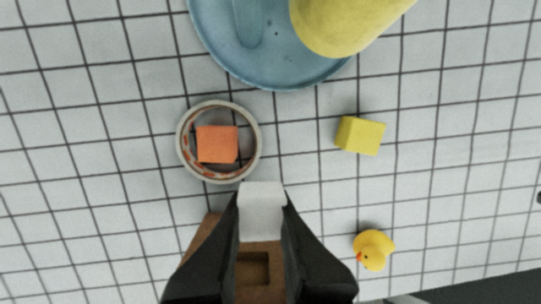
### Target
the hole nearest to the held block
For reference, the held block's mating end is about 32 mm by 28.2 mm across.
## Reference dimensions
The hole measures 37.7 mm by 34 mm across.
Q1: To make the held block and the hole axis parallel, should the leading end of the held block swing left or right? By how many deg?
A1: left, 1 deg
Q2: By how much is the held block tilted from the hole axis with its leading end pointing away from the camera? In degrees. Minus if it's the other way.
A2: +4
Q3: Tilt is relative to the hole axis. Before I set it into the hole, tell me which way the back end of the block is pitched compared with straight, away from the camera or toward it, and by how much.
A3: Toward the camera by 4°
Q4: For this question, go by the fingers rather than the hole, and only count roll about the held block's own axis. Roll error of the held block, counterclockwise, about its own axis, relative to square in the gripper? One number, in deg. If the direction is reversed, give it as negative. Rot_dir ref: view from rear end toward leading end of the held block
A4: +1
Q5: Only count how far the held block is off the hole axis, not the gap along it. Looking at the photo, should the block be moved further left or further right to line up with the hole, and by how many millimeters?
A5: Further left, 12 mm
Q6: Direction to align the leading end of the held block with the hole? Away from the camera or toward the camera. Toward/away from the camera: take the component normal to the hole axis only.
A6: away
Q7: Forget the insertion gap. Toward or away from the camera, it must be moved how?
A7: Away from the camera
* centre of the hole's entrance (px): [246, 267]
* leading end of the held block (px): [261, 228]
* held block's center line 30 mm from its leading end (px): [261, 192]
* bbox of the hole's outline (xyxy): [218, 250, 270, 287]
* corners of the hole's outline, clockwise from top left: [226, 252], [268, 250], [270, 285], [218, 287]
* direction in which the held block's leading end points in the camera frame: [-0.01, 0.96, 0.28]
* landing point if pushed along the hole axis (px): [261, 272]
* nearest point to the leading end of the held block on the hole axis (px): [245, 224]
